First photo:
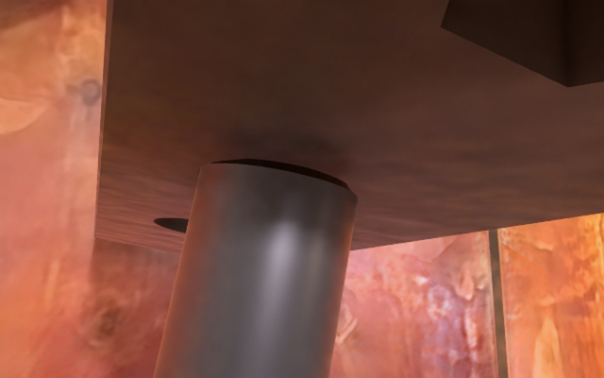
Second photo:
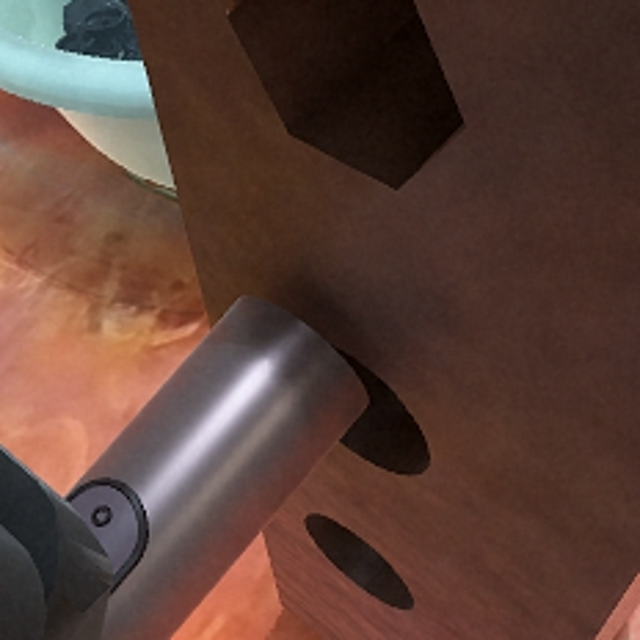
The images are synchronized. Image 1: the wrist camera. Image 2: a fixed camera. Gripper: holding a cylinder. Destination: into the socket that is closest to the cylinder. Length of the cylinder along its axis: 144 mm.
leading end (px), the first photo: [279, 185]
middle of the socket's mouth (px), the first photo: [276, 187]
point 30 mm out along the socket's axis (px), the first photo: [248, 365]
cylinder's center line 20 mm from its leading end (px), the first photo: [251, 329]
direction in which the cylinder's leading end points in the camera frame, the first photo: [0.18, -0.97, 0.17]
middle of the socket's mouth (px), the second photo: [351, 407]
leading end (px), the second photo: [301, 354]
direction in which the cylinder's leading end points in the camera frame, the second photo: [0.65, -0.75, 0.12]
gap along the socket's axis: 0.41 cm
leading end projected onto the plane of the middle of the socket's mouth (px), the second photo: [320, 333]
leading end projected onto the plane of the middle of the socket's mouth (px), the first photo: [283, 158]
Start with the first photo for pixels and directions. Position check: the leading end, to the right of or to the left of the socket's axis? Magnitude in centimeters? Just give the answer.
right, 0.05 cm
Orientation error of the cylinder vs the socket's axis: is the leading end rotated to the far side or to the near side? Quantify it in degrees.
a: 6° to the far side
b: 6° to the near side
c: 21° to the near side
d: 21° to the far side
b
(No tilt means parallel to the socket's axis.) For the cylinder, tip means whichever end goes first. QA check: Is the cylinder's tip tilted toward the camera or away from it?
The tip is tilted 6° toward the camera.
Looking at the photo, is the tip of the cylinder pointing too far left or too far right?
It's pointing too far right.
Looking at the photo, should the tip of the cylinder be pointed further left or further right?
It should be pointed further left.
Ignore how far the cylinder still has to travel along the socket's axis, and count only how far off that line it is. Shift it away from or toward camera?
Away
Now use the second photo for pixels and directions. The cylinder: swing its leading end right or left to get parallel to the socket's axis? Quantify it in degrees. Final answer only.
right, 3°
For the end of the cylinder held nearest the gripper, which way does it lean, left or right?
right
